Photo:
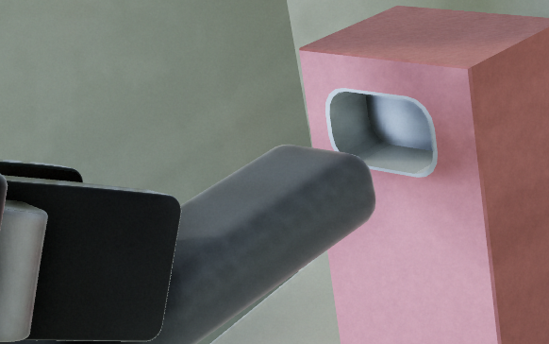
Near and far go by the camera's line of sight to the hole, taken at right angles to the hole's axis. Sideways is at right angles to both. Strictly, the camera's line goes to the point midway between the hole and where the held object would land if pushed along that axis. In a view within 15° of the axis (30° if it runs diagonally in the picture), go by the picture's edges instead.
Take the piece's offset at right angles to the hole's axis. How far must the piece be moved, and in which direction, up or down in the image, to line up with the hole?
3.0 mm up

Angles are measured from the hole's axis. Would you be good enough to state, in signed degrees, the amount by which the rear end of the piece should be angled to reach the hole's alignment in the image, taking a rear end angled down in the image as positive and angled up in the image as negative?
-4°

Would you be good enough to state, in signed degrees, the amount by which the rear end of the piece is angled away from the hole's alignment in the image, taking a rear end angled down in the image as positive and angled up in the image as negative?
+4°

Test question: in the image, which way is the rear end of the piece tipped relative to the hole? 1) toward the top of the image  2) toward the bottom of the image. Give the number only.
2

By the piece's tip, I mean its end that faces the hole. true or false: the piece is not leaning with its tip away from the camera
true

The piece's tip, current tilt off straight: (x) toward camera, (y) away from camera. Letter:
x

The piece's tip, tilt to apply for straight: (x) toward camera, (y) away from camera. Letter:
y
